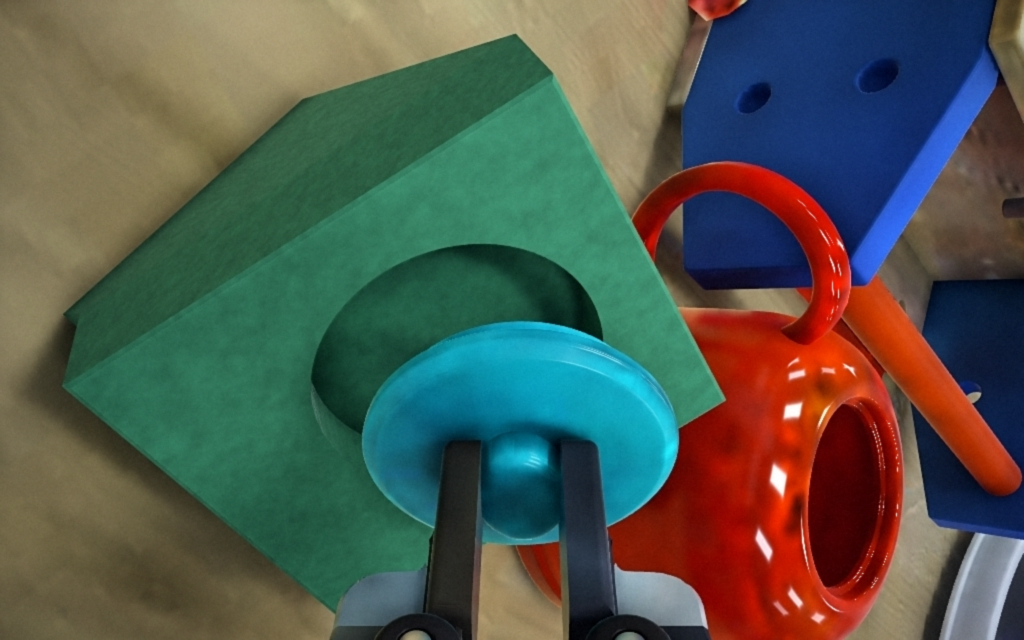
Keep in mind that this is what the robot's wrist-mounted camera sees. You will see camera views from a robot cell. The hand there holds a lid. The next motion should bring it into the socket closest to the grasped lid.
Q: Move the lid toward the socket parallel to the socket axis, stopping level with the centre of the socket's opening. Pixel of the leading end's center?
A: x=500, y=367
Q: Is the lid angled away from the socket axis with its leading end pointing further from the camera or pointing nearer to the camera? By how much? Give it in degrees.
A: 4.4° nearer
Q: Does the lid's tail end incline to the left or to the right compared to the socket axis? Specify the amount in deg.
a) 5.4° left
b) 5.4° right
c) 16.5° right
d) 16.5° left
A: d
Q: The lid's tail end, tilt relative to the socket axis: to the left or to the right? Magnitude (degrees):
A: 16.5° left
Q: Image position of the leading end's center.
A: x=519, y=412
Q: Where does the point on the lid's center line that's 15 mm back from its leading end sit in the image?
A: x=519, y=475
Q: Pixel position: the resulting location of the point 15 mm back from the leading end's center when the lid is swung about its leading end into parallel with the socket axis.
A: x=541, y=464
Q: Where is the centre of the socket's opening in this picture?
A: x=462, y=375
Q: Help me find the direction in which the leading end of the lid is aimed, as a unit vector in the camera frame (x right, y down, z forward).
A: [0.00, -0.67, 0.75]
